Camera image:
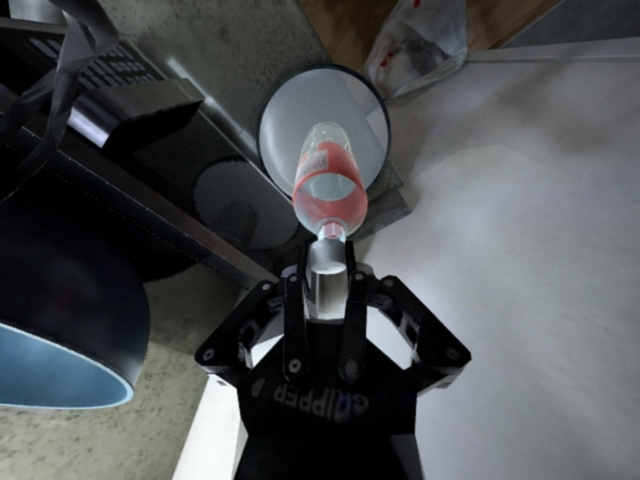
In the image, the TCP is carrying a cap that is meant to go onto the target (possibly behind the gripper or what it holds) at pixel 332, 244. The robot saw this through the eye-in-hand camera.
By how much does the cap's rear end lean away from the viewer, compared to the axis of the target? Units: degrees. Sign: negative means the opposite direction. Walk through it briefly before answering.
Leading end at (327, 246)
20 mm back along its center line: (328, 268)
If it were straight, that would be at (328, 263)
The difference has a component of 6.0 px away from the viewer
At about 0.83 px/mm, that's 6.0 / 0.83 = 7.2 mm
Its rear end leans asin(7.2 / 20) = 21° that way, so its leading end points toward the viewer
Answer: 21
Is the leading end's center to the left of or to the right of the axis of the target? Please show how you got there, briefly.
Leading end at (327, 246), target at (332, 244)
Gap along the axis ≈ 5.8 mm
Pushed straight on, it lands at (327, 242)
Its miss has a component of 4.5 px to the left
Scale that way ≈ 1.11 px/mm
Offset = 4.5 / 1.11 = 4.1 mm
Answer: left
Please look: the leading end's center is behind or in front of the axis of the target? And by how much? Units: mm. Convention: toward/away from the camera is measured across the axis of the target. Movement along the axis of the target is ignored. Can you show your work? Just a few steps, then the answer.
Leading end at (327, 246), target at (332, 244)
Gap along the axis ≈ 5.8 mm
Pushed straight on, it lands at (327, 242)
Its miss has a component of 2.5 px toward the viewer
Scale that way ≈ 0.83 px/mm
Offset = 2.5 / 0.83 = 3.0 mm
Answer: 3.0 mm in front
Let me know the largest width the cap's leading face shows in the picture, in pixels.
35
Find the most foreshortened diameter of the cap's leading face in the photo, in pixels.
16
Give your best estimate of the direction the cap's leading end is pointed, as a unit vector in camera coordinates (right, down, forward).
[-0.02, -0.88, 0.48]
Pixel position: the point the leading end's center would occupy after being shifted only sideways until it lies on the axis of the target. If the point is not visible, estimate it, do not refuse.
(332, 249)
